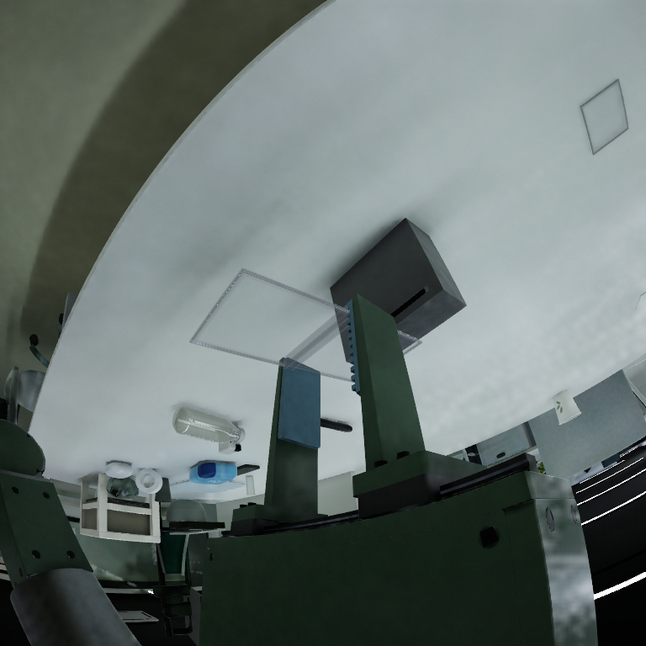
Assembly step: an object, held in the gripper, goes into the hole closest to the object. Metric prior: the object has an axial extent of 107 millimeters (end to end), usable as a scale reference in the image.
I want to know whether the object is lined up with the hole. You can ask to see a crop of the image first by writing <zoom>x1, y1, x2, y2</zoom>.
<zoom>140, 180, 470, 510</zoom>
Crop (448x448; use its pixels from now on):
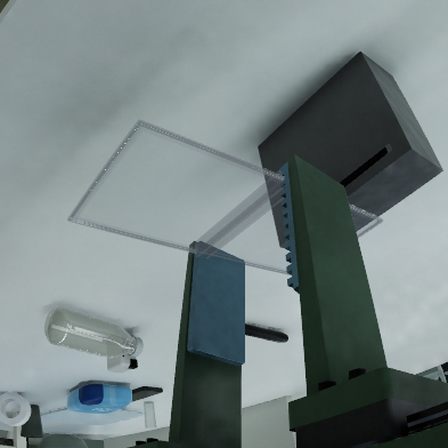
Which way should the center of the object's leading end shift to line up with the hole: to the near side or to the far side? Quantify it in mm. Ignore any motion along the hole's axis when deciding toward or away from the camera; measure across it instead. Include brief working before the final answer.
Leading end at (337, 250), hole at (344, 183)
Gap along the axis ≈ 6.2 mm
Pushed straight in, it lands at (346, 253)
Its miss has a component of 27.0 px to the near side
Scale that way ≈ 1.64 px/mm
Offset = 27.0 / 1.64 = 16.5 mm
So: far side, 16.5 mm
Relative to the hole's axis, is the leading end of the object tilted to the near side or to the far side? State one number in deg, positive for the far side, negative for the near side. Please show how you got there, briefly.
If it were straight, the object would be seen about 42° from end-on
It's seen about 40° from end-on
Its tail end leans 42 - 40 = 2° to the near side, so its leading end points to the far side
So: 2
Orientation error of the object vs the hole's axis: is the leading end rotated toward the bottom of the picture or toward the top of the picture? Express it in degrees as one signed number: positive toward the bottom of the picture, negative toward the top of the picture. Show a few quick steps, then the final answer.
Leading end at (337, 250)
50 mm back along its center line: (248, 225)
If it were straight, that would be at (247, 223)
The difference has a component of 1.2 px toward the bottom of the picture
At about 2.82 px/mm, that's 1.2 / 2.82 = 0.4 mm
Its tail end leans asin(0.4 / 50) = 0° that way
So: 0
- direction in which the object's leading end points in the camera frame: [0.76, 0.26, 0.60]
